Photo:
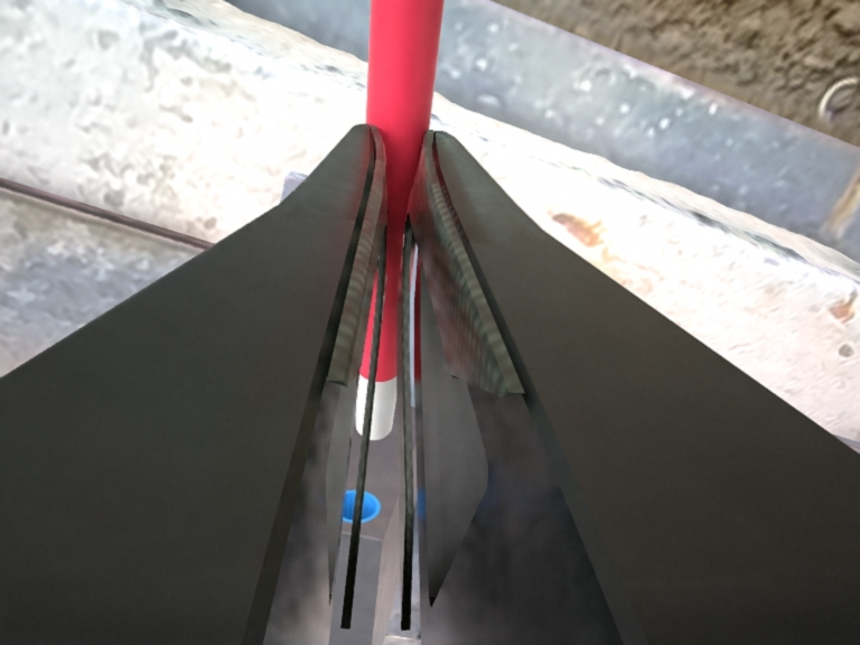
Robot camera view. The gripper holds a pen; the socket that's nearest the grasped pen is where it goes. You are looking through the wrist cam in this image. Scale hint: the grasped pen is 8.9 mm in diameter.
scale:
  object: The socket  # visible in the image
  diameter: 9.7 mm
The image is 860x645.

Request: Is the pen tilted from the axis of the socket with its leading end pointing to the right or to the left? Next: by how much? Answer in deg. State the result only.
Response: Right, 1°

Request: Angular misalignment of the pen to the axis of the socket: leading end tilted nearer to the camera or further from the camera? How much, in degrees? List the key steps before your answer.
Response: If it were straight, the pen would be seen about 58° from end-on
It's seen about 37° from end-on
Its back end leans 58 - 37 = 21° nearer to the camera, so its leading end points further from the camera
So: Further, 21°

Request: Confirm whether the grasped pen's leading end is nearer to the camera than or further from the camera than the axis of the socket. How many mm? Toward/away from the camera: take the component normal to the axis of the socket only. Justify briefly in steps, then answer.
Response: Leading end at (373, 427), socket at (355, 505)
Gap along the axis ≈ 23.4 mm
Pushed straight in, it lands at (366, 514)
Its miss has a component of 7.5 px nearer to the camera
Scale that way ≈ 2.86 px/mm
Offset = 7.5 / 2.86 = 2.6 mm
So: Nearer, 2.6 mm
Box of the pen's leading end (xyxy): [355, 413, 391, 442]
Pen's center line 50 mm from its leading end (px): (388, 240)
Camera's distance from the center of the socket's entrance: 15.2 cm
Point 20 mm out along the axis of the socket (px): (361, 433)
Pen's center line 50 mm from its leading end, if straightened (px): (394, 198)
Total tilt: 21°
